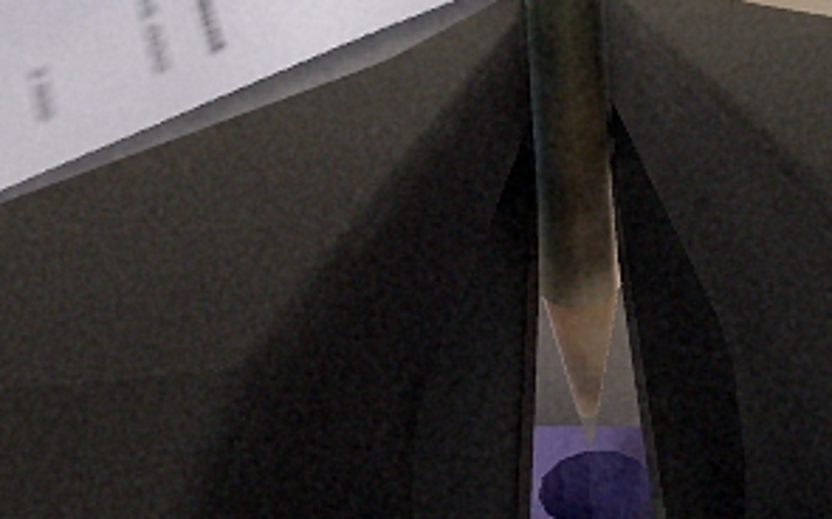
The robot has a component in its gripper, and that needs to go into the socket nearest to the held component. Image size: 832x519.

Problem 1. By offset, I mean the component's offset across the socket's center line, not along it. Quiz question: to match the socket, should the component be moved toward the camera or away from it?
Toward it
